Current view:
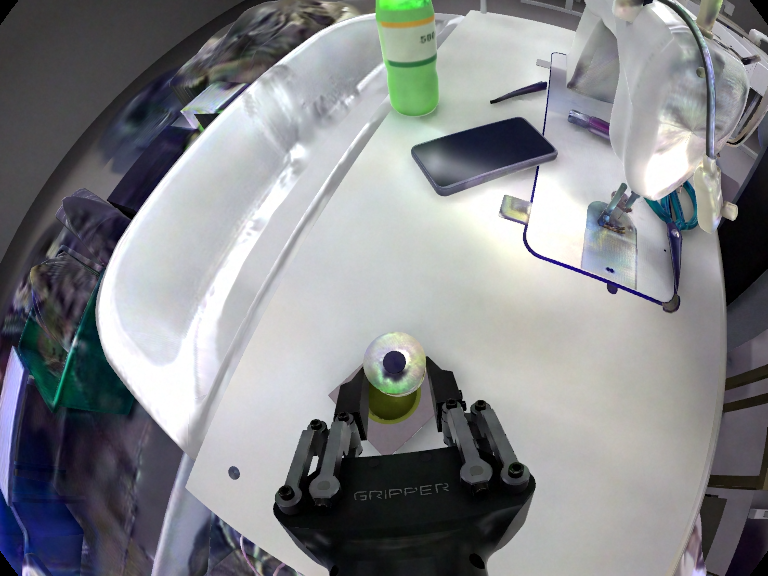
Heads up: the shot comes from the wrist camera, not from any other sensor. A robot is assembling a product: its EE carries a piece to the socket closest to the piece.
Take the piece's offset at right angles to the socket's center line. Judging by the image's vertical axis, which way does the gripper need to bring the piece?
Down
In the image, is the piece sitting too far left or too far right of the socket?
Right
